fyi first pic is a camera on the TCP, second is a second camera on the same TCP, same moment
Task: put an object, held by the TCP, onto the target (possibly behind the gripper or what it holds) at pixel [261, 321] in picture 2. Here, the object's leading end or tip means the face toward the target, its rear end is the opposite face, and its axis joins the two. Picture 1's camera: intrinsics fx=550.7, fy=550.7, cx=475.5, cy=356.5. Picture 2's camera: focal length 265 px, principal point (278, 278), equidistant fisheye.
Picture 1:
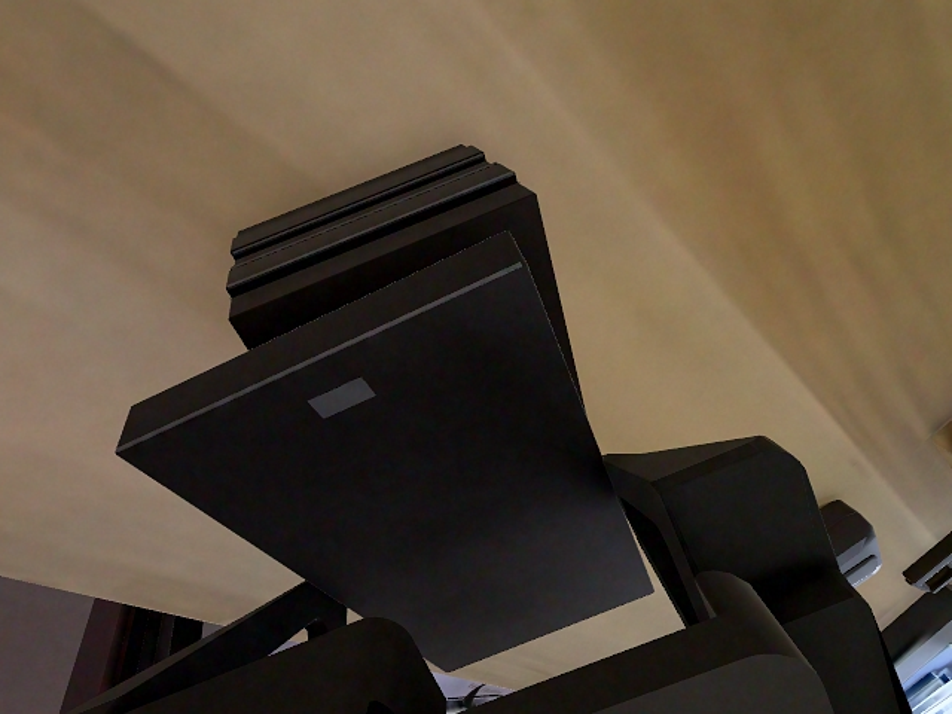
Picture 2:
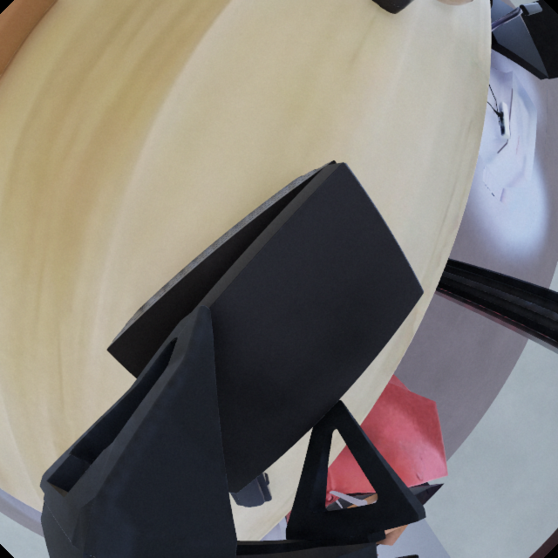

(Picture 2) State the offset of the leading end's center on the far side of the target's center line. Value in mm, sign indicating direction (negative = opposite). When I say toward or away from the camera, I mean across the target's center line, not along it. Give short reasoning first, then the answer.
Picture 2: leading end at (267, 361), target at (261, 321)
Picture 1: leading end at (462, 506), target at (473, 462)
Let g be the gap along the axis, d the offset away from picture 2's camera, and s the offset to the right in picture 2
s ≈ -3.0 mm
In picture 2 it looks 19.2 mm out along the axis: 0.41 g + 0.91 d + 0.02 s = 19.2
In picture 1 it looks 10.3 mm out along the axis: 0.7 g - 0.31 d + 0.65 s = 10.3
Solving: g = 22.4 mm, d = 11.1 mm
Answer: 11.1
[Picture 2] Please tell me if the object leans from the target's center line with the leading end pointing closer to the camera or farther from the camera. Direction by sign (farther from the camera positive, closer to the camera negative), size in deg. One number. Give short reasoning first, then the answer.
Leading end at (267, 361)
10 mm back along its center line: (275, 372)
If it were straight, that would be at (271, 373)
The difference has a component of 1.3 px farther from the camera
At about 1.81 px/mm, that's 1.3 / 1.81 = 0.7 mm
Its rear end leans asin(0.7 / 10) = 4° that way, so its leading end points closer to the camera
Answer: -4
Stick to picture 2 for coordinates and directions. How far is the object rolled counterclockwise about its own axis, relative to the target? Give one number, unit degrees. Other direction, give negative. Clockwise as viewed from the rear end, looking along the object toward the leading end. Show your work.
Across its leading end, its midline runs from (171, 460) to (375, 234)
Matched to the target, that would run from (155, 453) to (384, 249)
So it's rolled about 8° counterclockwise
Answer: 8
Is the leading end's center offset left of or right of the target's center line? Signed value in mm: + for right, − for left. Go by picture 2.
-3.0
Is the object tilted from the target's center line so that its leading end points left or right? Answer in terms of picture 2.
left
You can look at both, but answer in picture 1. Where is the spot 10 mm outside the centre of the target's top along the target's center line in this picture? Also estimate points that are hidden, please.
(482, 481)
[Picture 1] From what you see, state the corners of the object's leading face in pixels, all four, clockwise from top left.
(129, 405), (508, 227), (640, 560), (440, 639)
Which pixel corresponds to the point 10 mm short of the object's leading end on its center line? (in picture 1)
(469, 535)
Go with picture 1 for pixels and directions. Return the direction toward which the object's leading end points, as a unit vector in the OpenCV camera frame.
[-0.21, -0.64, 0.73]
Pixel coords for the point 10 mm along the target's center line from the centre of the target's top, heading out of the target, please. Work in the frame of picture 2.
(264, 328)
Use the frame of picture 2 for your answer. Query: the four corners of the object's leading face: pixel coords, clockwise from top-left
(325, 165), (407, 286), (230, 477), (100, 428)
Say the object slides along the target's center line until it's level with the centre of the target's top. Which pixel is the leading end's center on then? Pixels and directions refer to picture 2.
(261, 340)
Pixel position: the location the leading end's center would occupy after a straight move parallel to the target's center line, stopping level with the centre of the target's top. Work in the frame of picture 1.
(443, 459)
